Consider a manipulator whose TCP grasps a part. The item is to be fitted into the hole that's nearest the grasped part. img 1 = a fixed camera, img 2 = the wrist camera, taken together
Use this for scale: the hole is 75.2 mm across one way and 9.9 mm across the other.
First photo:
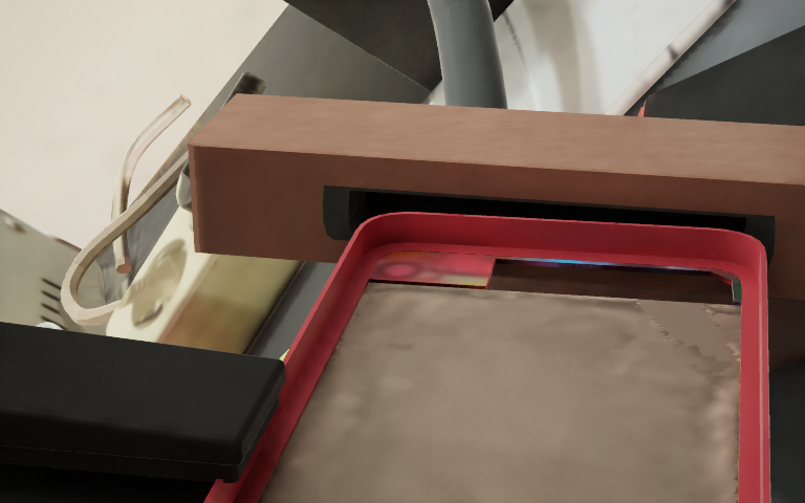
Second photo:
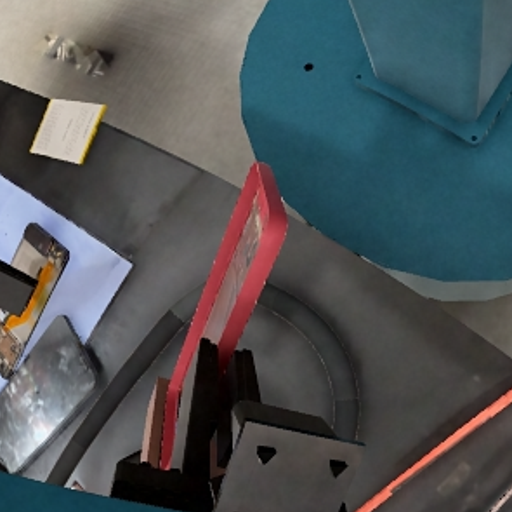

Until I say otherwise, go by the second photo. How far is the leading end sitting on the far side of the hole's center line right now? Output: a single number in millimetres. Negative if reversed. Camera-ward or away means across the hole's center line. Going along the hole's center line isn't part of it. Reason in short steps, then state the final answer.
The second photo: leading end at x=168, y=436, hole at x=168, y=455
The first photo: leading end at x=562, y=237, hole at x=542, y=227
Let g be the gap along the axis, d the offset away from the second photo's camera, and s the offset to the right in the second photo
s ≈ -3.7 mm
In the second photo it looks 9.8 mm out along the axis: 0.63 g + 0.78 d + 0.01 s = 9.8
In the first photo it looks 3.9 mm across the axis (right is positive): 1.0 d + 0.08 s = 3.9
Solving: g = 10.4 mm, d = 4.2 mm
=> 4.2
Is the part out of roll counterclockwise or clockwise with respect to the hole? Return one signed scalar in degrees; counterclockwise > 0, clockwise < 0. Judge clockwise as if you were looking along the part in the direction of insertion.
1
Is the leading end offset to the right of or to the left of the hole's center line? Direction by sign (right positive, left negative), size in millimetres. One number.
-3.7
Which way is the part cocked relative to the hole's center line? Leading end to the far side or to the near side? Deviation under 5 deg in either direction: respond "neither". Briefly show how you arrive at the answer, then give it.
If it were straight, the part would be seen about 41° from end-on
It's seen about 42° from end-on
Its tail end leans 42 - 41 = 1° to the far side, so its leading end points to the near side
=> neither
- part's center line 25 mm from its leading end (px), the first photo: x=546, y=295
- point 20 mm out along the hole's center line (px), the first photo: x=527, y=270
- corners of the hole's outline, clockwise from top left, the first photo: x=348, y=190, x=747, y=217, x=743, y=266, x=349, y=237
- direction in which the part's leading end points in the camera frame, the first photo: [0.19, -0.40, 0.90]
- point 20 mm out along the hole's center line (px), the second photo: x=177, y=433
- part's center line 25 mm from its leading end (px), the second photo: x=180, y=407
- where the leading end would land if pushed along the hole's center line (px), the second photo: x=164, y=447
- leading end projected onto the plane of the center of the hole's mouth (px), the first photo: x=568, y=216
